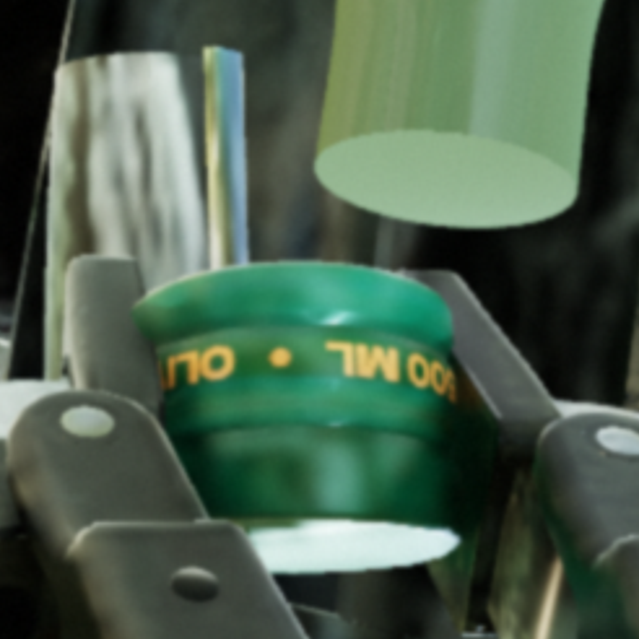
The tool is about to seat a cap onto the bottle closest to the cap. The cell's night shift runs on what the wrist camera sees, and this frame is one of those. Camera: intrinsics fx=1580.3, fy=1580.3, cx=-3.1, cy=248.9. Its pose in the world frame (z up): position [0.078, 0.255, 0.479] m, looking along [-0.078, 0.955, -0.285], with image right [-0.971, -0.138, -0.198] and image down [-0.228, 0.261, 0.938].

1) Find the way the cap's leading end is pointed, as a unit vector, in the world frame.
[0.16, 0.08, -0.98]

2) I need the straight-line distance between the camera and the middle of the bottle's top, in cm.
16.3 cm

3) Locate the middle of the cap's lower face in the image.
(285, 310)

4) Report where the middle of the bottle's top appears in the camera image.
(442, 182)

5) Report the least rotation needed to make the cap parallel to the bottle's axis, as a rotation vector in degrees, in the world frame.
[-5, 9, 0]

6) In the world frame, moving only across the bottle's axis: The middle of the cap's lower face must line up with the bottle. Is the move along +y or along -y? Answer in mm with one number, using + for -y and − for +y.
3.2

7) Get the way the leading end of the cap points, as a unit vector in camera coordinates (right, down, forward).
[0.03, -0.94, 0.35]

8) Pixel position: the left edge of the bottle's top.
(313, 166)

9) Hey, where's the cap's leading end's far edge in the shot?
(286, 355)

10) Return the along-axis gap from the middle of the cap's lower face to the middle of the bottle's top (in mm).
15.7

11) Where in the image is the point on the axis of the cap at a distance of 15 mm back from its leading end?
(291, 461)

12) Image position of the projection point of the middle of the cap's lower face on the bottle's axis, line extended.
(423, 333)

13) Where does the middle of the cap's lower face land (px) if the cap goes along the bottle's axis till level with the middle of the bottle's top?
(308, 162)

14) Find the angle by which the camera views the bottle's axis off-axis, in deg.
69

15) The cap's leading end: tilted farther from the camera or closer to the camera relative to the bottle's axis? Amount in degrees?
2° farther

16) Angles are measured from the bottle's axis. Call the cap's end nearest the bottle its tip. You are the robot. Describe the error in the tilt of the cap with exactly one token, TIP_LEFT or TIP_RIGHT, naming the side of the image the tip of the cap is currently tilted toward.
TIP_LEFT

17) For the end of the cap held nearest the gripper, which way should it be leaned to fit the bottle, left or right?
left
